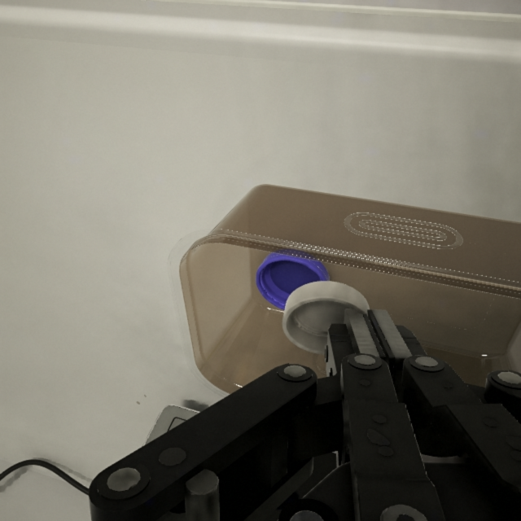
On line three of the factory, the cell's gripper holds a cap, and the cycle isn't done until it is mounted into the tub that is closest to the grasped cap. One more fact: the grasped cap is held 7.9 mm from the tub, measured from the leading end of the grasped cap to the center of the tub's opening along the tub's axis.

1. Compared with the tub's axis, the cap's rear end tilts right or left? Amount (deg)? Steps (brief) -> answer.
Leading end at (326, 309)
10 mm back along its center line: (325, 331)
If it were straight, that would be at (321, 330)
The difference has a component of 4.8 px right
At about 2.9 px/mm, that's 4.8 / 2.9 = 1.7 mm
Its rear end leans asin(1.7 / 10) = 10° that way, so its leading end points left
Final answer: Right, 10°
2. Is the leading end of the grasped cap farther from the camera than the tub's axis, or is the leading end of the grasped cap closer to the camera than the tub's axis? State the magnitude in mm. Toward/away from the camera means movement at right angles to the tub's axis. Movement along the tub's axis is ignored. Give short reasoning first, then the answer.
Leading end at (326, 309), tub at (364, 364)
Gap along the axis ≈ 7.9 mm
Pushed straight in, it lands at (330, 295)
Its miss has a component of 59.5 px closer to the camera
Scale that way ≈ 1.67 px/mm
Offset = 59.5 / 1.67 = 35.6 mm
Final answer: Closer, 35.6 mm
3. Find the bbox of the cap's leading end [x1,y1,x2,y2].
[285, 280, 369, 336]
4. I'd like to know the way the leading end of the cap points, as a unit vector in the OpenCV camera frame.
[0.14, -0.67, 0.73]
